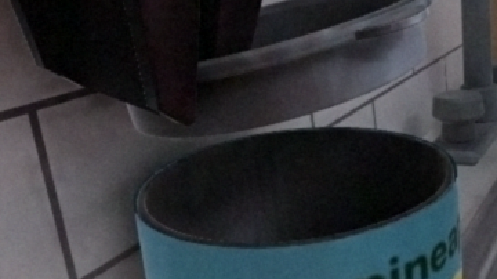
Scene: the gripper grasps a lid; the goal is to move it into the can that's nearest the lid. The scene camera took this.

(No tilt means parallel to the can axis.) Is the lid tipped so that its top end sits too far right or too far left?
left
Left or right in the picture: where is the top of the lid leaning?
Left
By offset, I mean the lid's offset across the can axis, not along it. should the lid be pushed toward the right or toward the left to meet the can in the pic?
toward the right
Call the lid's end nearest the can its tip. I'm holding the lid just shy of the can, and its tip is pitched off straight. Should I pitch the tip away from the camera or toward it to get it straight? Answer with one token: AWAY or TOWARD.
TOWARD
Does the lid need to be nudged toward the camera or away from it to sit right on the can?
Toward it
